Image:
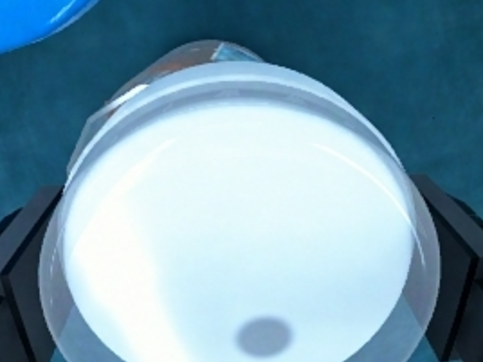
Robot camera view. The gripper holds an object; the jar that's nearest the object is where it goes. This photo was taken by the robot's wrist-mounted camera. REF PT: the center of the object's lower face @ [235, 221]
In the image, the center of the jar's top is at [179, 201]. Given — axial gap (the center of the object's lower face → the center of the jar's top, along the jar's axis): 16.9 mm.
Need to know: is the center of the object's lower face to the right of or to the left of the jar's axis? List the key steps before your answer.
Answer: Leading end at [235, 221], jar at [179, 201]
Gap along the axis ≈ 16.9 mm
Pushed straight on, it lands at [239, 188]
Its miss has a component of 55.5 px right
Scale that way ≈ 3.99 px/mm
Offset = 55.5 / 3.99 = 13.9 mm
Answer: Right
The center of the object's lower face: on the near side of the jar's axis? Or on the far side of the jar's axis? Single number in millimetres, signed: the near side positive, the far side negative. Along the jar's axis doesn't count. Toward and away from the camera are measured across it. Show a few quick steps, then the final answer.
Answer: Leading end at [235, 221], jar at [179, 201]
Gap along the axis ≈ 16.9 mm
Pushed straight on, it lands at [239, 188]
Its miss has a component of 27.0 px to the near side
Scale that way ≈ 3.56 px/mm
Offset = 27.0 / 3.56 = 7.6 mm
Answer: +7.6
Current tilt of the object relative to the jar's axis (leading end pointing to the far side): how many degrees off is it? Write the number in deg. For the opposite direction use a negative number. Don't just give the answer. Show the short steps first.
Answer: Leading end at [235, 221]
30 mm back along its center line: [242, 310]
If it were straight, that would be at [224, 312]
The difference has a component of 6.0 px to the near side
At about 4.8 px/mm, that's 6.0 / 4.8 = 1.2 mm
Its back end leans asin(1.2 / 30) = 2° that way, so its leading end points to the far side
Answer: +2
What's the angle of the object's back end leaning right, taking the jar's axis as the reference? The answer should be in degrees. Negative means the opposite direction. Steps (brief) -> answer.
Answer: Leading end at [235, 221]
30 mm back along its center line: [242, 310]
If it were straight, that would be at [224, 312]
The difference has a component of 16.2 px right
At about 6.3 px/mm, that's 16.2 / 6.3 = 2.6 mm
Its back end leans asin(2.6 / 30) = 5° that way, so its leading end points left
Answer: +5
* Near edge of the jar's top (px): [206, 85]
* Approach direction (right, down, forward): [0.09, -0.36, 0.93]
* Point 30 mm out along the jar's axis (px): [154, 268]
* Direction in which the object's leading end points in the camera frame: [-0.01, -0.34, 0.94]
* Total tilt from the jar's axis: 5°
